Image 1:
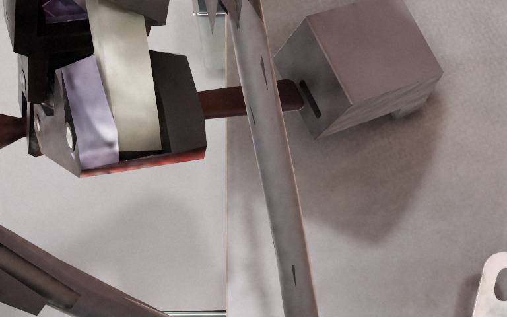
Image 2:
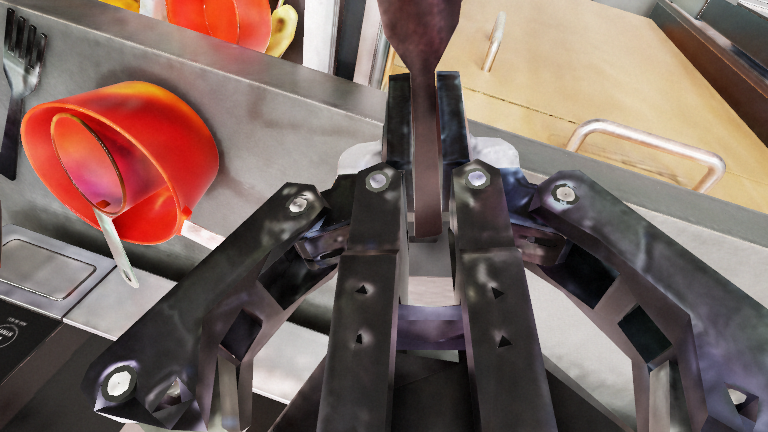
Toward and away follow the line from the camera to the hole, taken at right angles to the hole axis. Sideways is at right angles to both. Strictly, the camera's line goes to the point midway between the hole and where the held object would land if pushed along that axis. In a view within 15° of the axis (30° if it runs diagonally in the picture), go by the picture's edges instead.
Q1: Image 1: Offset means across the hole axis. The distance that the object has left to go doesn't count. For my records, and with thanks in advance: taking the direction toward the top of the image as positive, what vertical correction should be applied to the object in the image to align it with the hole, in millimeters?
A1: -3.0 mm
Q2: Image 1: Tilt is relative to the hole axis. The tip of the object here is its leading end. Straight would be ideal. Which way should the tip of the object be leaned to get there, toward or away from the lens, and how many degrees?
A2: Away from the lens, 6°
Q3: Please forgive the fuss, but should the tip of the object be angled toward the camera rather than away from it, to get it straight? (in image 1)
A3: No
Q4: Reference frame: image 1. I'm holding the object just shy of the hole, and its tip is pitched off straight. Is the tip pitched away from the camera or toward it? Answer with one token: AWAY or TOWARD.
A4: TOWARD
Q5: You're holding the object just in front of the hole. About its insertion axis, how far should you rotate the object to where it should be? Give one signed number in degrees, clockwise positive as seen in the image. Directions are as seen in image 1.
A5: +16°
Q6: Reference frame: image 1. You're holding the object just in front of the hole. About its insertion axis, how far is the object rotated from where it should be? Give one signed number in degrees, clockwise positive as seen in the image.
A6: -16°
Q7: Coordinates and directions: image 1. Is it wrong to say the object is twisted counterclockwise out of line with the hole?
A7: No
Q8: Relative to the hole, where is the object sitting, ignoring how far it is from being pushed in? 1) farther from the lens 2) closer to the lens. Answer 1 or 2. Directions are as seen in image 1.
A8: 1
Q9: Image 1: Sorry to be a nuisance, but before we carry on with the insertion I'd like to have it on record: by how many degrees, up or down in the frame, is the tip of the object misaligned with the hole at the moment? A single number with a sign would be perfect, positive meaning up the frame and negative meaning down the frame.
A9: -10°
